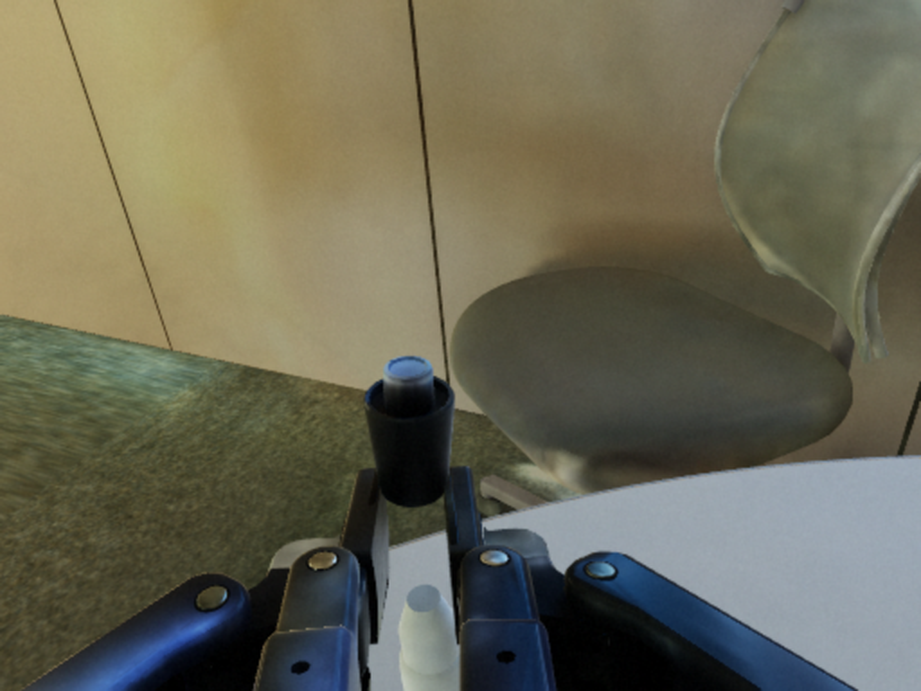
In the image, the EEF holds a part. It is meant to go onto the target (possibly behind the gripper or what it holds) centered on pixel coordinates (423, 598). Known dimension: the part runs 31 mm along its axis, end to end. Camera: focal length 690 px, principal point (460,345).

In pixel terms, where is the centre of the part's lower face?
(413,485)
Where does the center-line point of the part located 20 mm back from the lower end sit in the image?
(410,410)
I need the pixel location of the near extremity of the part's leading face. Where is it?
(417,508)
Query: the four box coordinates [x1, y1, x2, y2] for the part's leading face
[379, 463, 448, 508]
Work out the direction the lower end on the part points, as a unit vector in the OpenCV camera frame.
[0.01, 0.88, 0.47]
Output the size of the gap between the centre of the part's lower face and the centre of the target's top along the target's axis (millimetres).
28.7
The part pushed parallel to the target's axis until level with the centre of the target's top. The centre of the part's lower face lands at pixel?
(426,573)
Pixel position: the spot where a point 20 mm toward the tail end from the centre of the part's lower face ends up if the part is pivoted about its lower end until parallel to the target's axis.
(403,412)
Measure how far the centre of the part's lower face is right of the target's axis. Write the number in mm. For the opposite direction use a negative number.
1.7
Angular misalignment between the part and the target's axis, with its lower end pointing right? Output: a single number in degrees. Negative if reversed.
-4
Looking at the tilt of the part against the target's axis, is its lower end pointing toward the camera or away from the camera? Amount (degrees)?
2° toward
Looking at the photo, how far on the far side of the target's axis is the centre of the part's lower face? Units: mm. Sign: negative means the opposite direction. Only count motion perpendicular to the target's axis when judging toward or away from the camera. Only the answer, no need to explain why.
7.1
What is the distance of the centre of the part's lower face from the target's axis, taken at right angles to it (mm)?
7.3
